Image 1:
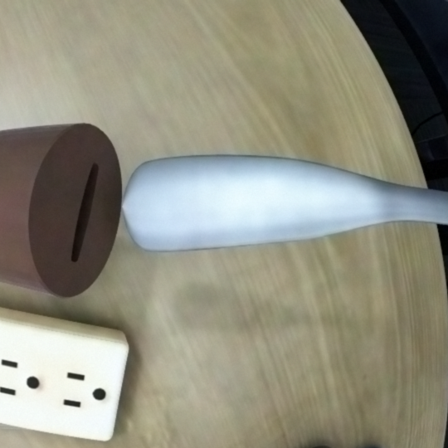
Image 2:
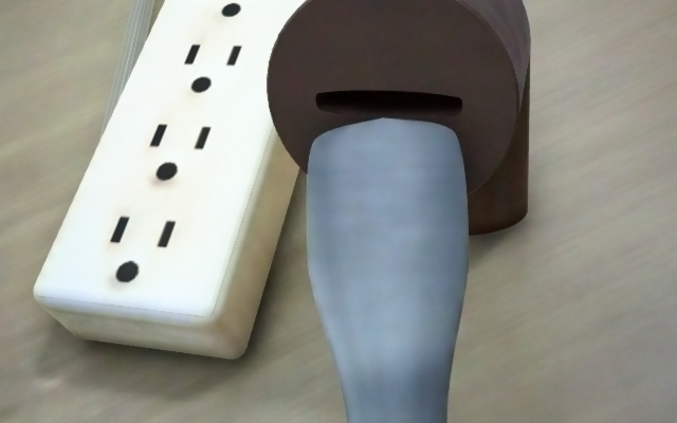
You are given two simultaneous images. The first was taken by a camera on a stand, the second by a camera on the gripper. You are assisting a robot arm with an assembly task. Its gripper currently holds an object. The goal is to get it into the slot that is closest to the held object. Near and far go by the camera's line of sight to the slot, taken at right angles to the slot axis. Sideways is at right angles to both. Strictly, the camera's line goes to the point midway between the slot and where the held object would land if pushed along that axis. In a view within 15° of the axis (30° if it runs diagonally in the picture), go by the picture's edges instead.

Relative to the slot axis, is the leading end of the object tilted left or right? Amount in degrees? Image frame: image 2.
Left, 12°
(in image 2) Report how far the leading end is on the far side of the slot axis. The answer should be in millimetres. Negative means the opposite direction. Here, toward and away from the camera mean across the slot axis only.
-3
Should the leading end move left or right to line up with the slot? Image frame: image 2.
Left
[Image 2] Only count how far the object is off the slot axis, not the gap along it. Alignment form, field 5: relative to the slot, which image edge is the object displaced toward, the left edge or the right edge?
Right edge
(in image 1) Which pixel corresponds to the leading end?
(123,206)
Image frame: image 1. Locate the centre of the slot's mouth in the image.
(85,211)
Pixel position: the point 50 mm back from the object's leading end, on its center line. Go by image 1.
(341,203)
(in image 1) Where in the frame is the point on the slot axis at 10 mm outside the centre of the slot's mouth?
(120,215)
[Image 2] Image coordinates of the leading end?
(384,122)
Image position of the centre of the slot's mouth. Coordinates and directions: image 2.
(387,105)
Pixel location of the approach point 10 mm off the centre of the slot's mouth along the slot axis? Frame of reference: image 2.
(374,130)
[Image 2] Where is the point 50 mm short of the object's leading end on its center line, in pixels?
(387,334)
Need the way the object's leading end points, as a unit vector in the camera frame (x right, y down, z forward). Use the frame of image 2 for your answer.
[0.04, -0.55, 0.83]
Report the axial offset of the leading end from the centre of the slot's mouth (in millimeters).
11 mm
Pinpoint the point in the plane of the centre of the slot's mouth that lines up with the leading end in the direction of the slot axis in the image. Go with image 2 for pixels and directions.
(398,95)
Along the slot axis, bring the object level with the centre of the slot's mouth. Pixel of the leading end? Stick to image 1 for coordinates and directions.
(83,202)
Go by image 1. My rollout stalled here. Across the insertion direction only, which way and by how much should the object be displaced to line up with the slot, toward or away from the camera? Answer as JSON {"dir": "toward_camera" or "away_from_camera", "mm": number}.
{"dir": "away_from_camera", "mm": 2}
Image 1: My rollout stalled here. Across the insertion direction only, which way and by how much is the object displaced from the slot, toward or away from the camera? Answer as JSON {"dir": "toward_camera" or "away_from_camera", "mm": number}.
{"dir": "toward_camera", "mm": 2}
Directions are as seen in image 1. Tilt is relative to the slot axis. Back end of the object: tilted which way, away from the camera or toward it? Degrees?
Away from the camera, 4°
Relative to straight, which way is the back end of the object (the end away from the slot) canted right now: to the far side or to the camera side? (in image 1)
Far side
